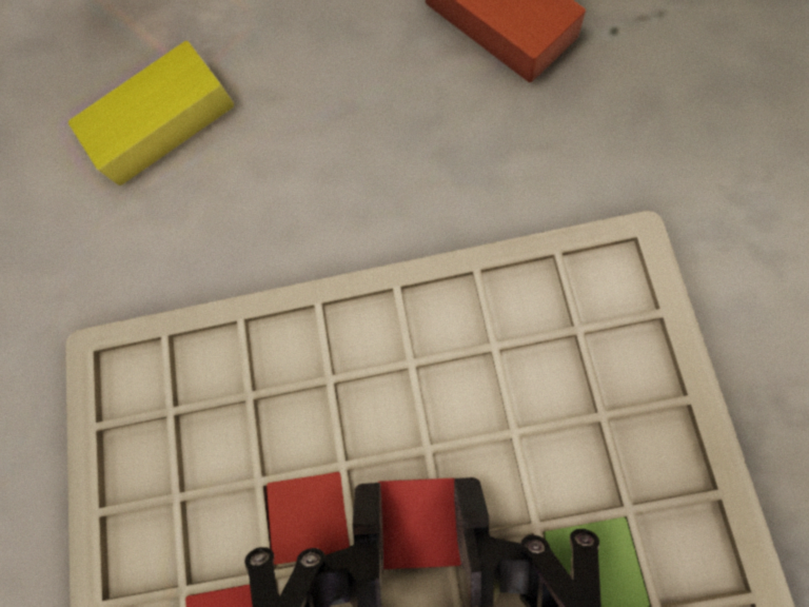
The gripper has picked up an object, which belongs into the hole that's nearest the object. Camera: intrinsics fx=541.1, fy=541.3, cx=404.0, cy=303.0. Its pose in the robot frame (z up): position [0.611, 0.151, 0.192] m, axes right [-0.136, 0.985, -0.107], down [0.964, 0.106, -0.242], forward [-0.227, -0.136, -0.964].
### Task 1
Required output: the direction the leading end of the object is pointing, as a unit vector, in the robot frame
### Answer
[0.03, -0.12, -0.99]
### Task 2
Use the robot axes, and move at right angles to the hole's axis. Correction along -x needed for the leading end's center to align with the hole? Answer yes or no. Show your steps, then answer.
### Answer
Move right ≈ -8.6 mm, along [-0.14, 0.99, 0.00]
Move down in the image ≈ -4.9 mm, along [0.99, 0.14, 0.00]
x: -8.6 × -0.14 + -4.9 × 0.99 = -3.6 mm
Answer: yes
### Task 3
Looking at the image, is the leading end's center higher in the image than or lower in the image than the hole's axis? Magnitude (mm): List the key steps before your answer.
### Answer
Leading end at (418, 521), hole at (392, 504)
Gap along the axis ≈ 2.4 mm
Pushed straight in, it lands at (419, 520)
Its miss has a component of 15.9 px down in the image
Scale that way ≈ 3.28 px/mm
Offset = 15.9 / 3.28 = 4.8 mm
Answer: lower, 4.8 mm
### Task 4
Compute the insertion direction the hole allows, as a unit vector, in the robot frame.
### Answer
[0.00, 0.00, -1.00]
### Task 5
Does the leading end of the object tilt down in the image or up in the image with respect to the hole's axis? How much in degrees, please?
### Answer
down, 1°
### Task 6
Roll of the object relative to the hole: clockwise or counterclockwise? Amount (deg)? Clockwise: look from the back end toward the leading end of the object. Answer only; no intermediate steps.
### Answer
clockwise, 8°
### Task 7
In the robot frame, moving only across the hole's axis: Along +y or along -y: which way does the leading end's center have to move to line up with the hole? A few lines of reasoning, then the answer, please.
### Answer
Move right ≈ -8.6 mm, along [-0.14, 0.99, 0.00]
Move down in the image ≈ -4.9 mm, along [0.99, 0.14, 0.00]
y: -8.6 × 0.99 + -4.9 × 0.14 = -9.2 mm
Answer: -y
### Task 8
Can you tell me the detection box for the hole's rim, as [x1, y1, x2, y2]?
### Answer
[346, 454, 441, 555]
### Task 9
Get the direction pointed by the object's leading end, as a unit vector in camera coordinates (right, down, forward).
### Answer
[-0.01, 0.26, 0.97]
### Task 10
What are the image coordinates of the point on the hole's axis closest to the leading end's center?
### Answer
(391, 504)
